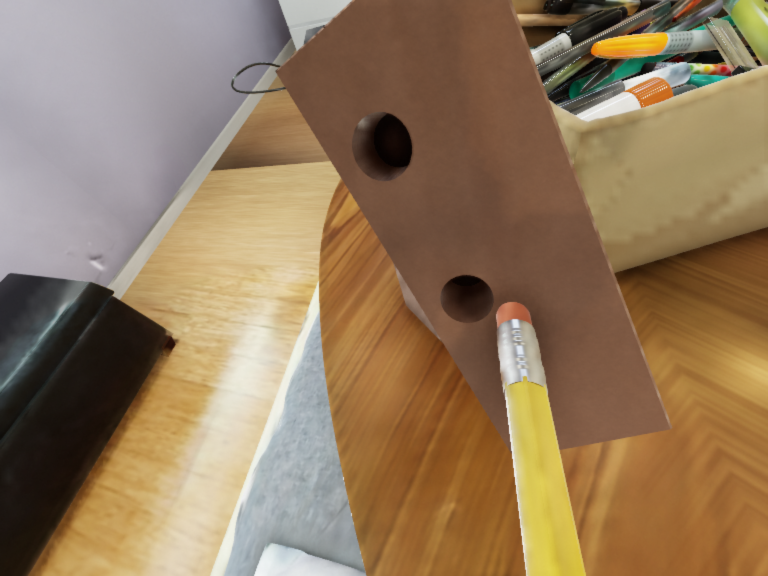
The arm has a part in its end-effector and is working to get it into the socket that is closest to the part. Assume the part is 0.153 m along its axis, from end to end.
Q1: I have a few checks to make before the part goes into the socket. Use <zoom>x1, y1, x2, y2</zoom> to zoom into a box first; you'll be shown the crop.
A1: <zoom>370, 220, 620, 470</zoom>
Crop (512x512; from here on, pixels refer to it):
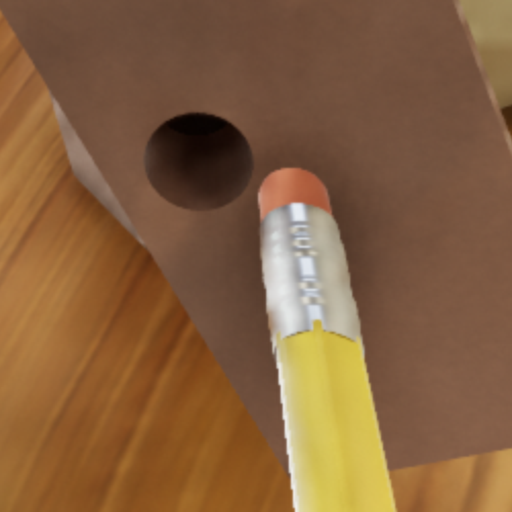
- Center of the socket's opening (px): (197, 163)
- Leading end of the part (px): (290, 186)
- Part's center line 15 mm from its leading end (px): (310, 313)
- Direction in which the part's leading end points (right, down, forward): [0.15, -0.70, 0.70]
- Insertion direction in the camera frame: [0.20, -0.46, 0.87]
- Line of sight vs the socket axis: 29 degrees
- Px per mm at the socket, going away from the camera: 7.3

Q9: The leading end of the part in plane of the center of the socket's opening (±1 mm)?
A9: No
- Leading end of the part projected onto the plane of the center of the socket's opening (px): (280, 146)
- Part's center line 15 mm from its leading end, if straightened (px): (314, 278)

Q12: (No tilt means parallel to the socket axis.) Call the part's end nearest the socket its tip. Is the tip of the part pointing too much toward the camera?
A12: Yes

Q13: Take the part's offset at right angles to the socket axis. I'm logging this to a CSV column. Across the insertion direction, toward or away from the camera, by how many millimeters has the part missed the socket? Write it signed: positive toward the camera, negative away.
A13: 1

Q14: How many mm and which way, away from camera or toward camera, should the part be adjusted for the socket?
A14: 1 mm away from the camera.

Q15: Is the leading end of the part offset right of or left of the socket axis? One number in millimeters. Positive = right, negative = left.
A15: 10

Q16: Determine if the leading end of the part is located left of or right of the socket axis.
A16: Right
